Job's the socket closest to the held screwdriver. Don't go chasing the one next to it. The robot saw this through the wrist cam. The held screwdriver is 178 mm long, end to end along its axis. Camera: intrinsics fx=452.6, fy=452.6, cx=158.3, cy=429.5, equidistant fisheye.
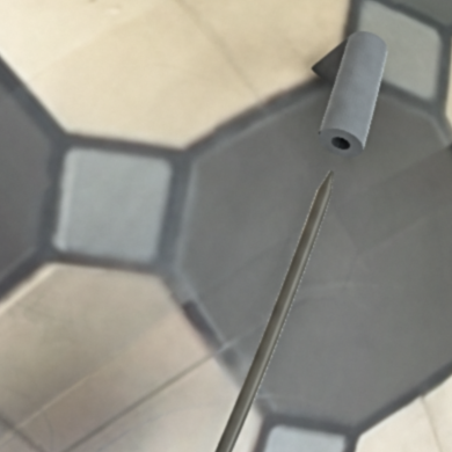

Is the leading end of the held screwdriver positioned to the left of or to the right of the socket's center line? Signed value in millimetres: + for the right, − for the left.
-0.1
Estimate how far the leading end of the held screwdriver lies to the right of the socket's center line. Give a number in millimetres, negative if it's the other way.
-0.1
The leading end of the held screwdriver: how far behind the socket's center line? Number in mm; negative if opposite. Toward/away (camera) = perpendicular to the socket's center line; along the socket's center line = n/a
+5.2
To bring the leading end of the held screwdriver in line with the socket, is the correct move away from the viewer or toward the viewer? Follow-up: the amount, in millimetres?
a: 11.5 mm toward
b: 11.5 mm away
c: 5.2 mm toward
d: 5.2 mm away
c
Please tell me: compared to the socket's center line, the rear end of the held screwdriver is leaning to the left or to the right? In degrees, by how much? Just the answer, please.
Left, 1°
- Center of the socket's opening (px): (340, 143)
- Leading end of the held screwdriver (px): (331, 172)
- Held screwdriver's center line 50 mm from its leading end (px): (275, 323)
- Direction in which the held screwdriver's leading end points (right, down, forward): [0.37, -0.92, -0.12]
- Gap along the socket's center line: 7.8 mm
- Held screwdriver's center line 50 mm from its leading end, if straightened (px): (280, 324)
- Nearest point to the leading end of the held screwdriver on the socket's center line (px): (334, 163)
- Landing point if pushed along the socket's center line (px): (337, 152)
